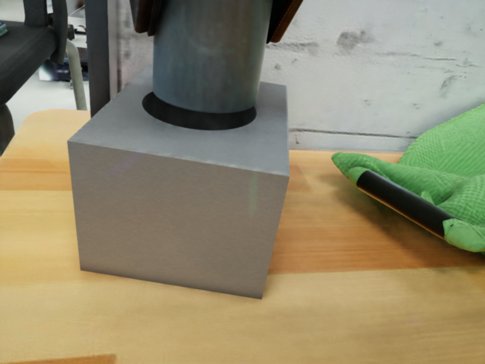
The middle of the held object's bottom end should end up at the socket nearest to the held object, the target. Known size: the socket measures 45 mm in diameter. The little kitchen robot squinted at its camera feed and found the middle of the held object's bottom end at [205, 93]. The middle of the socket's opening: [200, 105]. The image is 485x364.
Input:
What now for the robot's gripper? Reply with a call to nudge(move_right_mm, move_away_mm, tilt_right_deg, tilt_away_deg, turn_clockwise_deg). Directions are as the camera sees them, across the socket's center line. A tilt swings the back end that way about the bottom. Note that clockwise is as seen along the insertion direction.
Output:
nudge(-1.6, -9.1, 0, -1, 0)
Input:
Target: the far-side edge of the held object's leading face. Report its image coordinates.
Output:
[206, 78]
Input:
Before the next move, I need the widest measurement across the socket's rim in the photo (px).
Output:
115 px
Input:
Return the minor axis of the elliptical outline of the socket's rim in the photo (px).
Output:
43 px
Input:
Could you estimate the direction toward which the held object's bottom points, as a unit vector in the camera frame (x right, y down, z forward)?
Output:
[-0.13, 0.85, 0.50]
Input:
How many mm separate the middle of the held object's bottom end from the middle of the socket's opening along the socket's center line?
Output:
2 mm
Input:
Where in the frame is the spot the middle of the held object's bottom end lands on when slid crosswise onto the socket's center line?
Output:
[200, 101]
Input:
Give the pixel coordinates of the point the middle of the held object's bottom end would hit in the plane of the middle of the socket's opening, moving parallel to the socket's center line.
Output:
[205, 98]
